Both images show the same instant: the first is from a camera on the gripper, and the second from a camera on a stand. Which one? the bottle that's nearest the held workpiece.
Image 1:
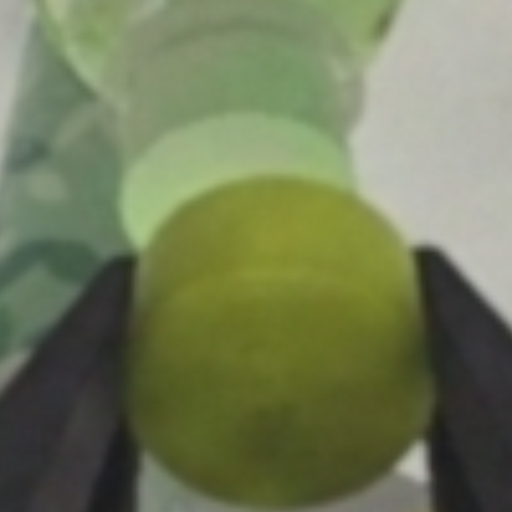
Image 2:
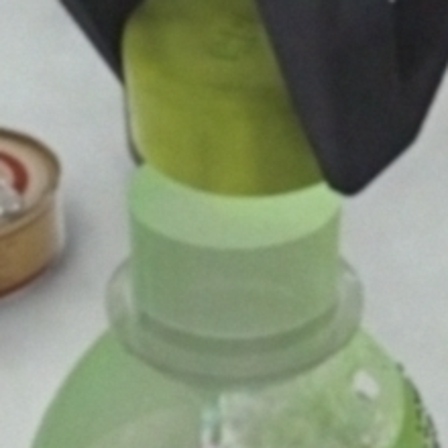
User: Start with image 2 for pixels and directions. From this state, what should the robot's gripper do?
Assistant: Swing the held workpiece's rear end 2.5° right and 10.4° away from the camera, pivoting on its leading end. Shift the held workpiece 2.5 mm left and 7.9 mm towards the camera. Then guide it straight on.

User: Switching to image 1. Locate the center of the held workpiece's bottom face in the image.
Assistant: (276, 292)

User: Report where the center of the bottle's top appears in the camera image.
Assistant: (240, 202)

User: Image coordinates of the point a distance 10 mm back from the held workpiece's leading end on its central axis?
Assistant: (277, 372)

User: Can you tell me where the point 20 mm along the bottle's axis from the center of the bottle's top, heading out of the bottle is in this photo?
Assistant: (255, 382)

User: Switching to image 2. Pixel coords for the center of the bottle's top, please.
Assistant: (234, 188)

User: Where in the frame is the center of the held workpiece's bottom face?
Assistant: (255, 116)

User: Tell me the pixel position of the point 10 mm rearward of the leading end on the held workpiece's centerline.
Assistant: (251, 48)

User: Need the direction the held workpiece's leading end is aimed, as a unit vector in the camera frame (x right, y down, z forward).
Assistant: [0.02, 0.75, 0.66]

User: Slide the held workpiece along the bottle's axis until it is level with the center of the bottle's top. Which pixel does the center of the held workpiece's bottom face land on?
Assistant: (255, 156)

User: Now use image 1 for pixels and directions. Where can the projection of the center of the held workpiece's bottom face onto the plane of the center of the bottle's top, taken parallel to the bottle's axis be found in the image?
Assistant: (271, 248)
